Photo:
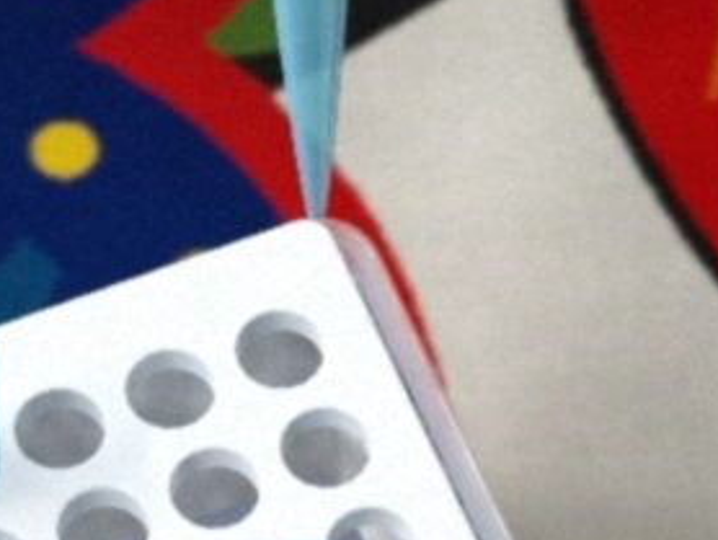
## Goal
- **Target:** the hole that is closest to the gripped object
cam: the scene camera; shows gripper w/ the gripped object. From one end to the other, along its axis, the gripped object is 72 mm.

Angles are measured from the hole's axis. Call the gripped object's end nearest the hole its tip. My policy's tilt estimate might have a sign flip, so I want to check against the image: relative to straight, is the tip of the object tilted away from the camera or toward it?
The tip is tilted toward the camera.
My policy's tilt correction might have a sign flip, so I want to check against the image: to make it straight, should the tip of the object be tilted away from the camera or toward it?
The tip should be tilted away from the camera.
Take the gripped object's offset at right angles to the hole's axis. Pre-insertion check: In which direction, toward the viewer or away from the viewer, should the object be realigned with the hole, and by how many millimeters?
Toward the viewer, 1 mm
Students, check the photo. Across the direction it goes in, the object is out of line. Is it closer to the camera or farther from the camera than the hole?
Farther
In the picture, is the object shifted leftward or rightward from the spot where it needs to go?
It's shifted rightward.
